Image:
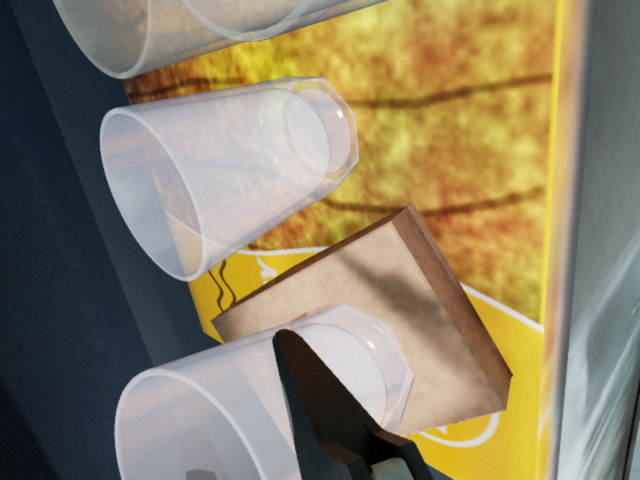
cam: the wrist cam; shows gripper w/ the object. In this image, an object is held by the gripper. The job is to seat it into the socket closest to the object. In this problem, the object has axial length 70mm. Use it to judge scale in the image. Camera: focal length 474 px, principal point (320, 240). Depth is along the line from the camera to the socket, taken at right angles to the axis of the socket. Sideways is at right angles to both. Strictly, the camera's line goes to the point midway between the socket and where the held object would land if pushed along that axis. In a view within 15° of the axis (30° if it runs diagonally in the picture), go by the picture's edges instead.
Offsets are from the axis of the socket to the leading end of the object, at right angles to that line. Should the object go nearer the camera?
No

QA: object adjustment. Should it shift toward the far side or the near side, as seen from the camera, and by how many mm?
Far side, 8.2 mm

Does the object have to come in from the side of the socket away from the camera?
No

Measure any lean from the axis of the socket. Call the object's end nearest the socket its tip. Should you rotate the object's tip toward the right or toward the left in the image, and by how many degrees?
Toward the left, 12.4°

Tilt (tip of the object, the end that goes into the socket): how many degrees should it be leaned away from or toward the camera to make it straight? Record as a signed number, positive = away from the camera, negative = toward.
-2.1°

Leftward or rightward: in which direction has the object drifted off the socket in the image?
Rightward

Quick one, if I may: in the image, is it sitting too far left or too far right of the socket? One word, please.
right

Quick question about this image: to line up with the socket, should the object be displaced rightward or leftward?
It should be displaced leftward.
